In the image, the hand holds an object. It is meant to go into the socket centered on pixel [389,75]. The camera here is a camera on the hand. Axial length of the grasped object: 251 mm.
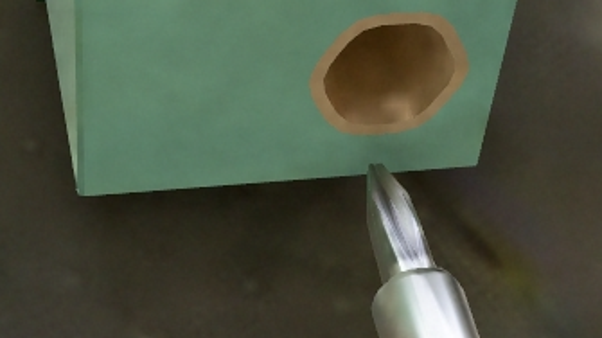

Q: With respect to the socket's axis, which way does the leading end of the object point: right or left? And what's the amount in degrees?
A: left, 1°
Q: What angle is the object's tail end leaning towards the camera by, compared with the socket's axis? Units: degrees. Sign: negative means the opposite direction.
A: -3
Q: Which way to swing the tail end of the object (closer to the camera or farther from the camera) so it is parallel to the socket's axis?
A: closer
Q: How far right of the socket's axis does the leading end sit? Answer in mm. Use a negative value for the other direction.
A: -4.6
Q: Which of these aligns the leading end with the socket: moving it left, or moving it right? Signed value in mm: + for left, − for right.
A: -4.6
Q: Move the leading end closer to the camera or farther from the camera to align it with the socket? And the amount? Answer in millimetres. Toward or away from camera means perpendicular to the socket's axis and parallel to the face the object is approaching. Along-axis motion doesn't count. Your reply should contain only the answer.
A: closer, 9.6 mm
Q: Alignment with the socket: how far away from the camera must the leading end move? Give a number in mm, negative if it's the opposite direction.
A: -9.6
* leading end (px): [373, 164]
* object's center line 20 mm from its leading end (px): [421, 309]
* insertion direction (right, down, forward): [-0.19, -0.78, 0.60]
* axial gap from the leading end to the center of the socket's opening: 2.3 mm
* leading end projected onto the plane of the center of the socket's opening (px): [368, 150]
